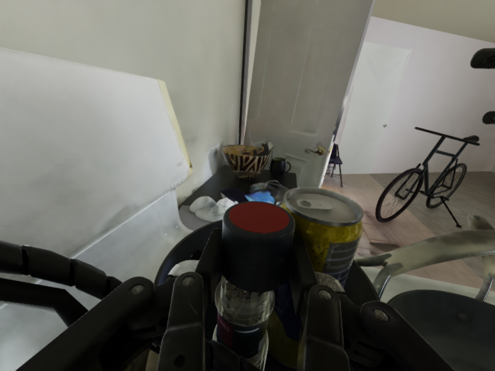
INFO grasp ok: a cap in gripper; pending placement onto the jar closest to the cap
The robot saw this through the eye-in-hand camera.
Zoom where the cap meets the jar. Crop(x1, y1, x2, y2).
crop(200, 180, 330, 310)
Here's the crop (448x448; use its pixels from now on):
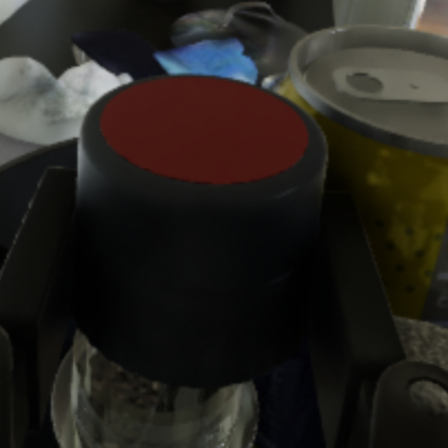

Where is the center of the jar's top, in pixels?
[160, 344]

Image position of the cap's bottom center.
[189, 285]

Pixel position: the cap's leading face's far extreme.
[194, 211]

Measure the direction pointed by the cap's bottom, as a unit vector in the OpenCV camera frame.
[-0.06, 0.93, 0.36]

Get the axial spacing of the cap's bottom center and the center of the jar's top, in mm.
15.3 mm

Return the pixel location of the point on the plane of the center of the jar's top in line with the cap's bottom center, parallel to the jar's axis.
[182, 347]

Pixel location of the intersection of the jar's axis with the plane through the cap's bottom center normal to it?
[165, 282]

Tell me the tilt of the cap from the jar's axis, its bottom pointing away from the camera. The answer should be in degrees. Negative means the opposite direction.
-1

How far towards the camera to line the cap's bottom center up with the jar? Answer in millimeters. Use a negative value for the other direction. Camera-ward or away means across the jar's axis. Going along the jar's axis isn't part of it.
0.0
